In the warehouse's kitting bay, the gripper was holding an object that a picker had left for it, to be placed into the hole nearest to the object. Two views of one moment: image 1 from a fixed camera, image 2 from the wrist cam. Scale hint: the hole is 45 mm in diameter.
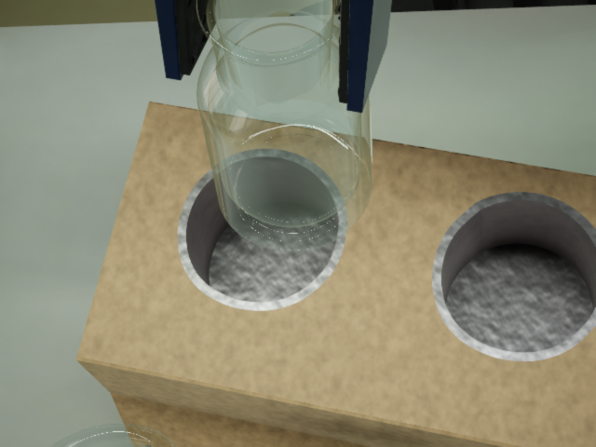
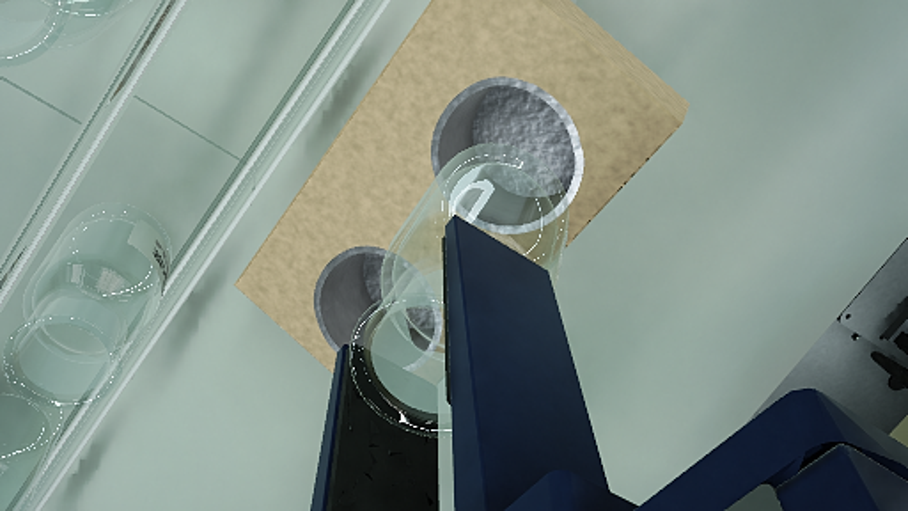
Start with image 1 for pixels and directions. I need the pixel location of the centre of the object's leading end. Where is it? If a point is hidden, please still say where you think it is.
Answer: (294, 186)

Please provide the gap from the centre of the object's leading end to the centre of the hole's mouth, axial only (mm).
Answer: 14

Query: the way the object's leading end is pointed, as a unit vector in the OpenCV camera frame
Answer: [0.06, 0.46, 0.88]

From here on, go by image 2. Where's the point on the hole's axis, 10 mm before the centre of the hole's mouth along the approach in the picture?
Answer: (496, 164)

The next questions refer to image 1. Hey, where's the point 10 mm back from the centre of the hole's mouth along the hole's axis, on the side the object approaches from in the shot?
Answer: (256, 217)

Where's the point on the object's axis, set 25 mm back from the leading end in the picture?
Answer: (288, 141)

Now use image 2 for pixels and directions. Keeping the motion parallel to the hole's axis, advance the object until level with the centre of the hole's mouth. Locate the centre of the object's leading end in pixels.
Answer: (509, 199)

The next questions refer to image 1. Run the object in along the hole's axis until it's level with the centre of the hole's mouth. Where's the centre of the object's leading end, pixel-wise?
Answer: (299, 203)

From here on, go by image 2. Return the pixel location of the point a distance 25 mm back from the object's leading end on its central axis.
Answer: (483, 243)

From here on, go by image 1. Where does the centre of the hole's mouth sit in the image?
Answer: (261, 228)

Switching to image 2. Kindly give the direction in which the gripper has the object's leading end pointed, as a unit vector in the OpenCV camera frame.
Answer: [0.22, -0.43, 0.88]

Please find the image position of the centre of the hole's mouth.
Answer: (504, 157)

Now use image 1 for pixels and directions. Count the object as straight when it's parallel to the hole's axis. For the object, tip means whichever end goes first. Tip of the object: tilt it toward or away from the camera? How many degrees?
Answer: Away, 6°

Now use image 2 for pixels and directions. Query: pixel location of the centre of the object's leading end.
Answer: (498, 210)

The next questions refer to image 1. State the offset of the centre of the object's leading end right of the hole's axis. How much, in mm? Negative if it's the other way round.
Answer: 13

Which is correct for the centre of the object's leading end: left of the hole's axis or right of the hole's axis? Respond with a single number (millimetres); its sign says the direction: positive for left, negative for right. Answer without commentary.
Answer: -13

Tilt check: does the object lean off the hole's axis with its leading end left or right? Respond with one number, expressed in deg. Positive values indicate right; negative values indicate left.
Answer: -6

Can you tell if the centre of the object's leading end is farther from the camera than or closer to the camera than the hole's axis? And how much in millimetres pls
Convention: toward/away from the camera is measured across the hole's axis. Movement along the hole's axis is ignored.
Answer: 3 mm farther

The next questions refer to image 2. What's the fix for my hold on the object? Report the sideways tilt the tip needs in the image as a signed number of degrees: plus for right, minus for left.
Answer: 6°

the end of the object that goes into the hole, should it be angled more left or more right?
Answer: right
